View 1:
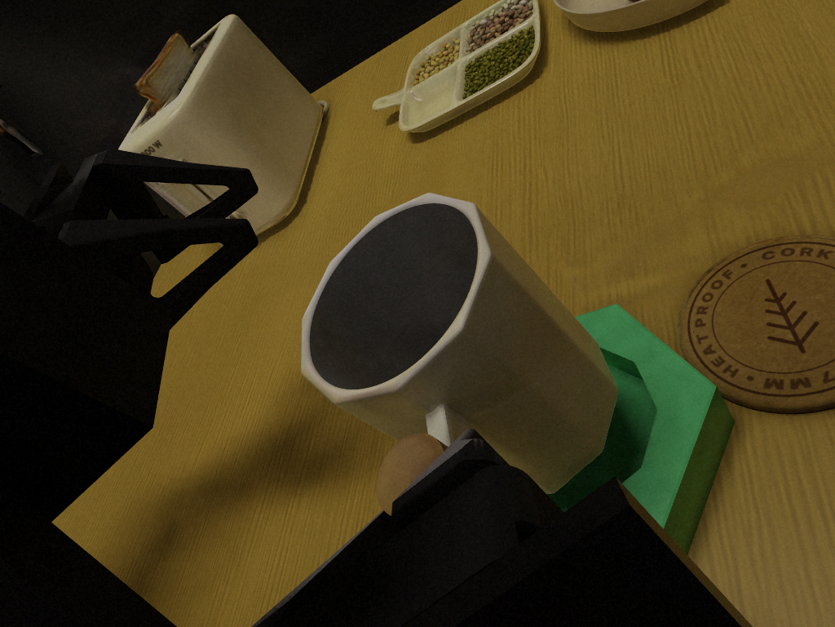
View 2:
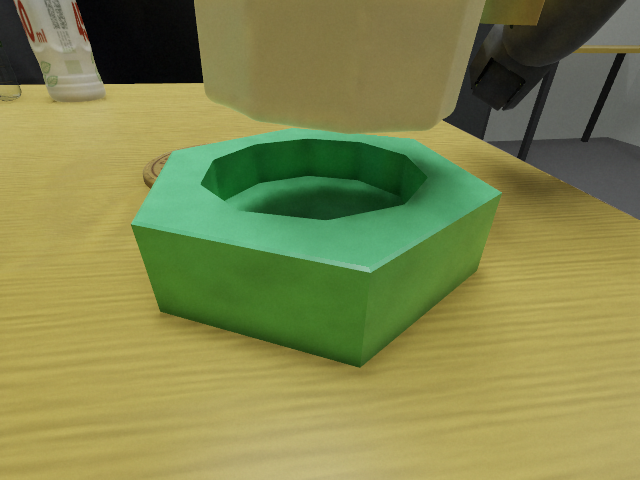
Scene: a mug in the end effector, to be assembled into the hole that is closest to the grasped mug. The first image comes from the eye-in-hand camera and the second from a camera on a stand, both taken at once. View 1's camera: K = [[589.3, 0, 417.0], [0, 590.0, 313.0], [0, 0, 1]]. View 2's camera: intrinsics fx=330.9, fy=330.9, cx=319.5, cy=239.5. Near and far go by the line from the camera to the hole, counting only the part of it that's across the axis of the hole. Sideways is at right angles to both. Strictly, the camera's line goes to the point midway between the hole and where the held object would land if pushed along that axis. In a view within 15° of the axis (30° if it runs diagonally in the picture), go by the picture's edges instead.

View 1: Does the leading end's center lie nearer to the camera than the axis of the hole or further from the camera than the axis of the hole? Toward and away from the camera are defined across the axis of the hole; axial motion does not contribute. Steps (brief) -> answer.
View 1: leading end at (530, 408), hole at (562, 421)
View 2: leading end at (329, 103), hole at (314, 168)
Let g be the gap along the axis, d the offset away from view 1's camera, and s the offset to the right in view 1
s ≈ -6.6 mm
In view 1 it looks 13.6 mm out along the axis: 0.57 g + 0.82 d + 0.02 s = 13.6
In view 2 it looks 22.5 mm out along the axis: 0.94 g - 0.24 d + 0.24 s = 22.5
Solving: g = 25.4 mm, d = -0.9 mm
Final answer: nearer
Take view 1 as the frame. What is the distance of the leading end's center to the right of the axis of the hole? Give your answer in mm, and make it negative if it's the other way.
-6.6
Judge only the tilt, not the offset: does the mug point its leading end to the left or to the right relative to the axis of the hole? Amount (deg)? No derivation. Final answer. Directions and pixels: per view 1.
4° right
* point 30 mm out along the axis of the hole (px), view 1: (534, 392)
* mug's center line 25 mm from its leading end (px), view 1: (502, 386)
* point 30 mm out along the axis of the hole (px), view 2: (314, 87)
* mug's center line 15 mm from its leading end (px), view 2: (334, 54)
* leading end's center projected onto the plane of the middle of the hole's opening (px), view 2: (328, 171)
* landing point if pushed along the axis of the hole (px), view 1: (553, 432)
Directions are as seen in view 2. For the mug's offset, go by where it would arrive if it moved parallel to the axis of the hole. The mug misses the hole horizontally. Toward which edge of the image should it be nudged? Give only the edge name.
left
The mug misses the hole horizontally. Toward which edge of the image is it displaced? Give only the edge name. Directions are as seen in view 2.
right
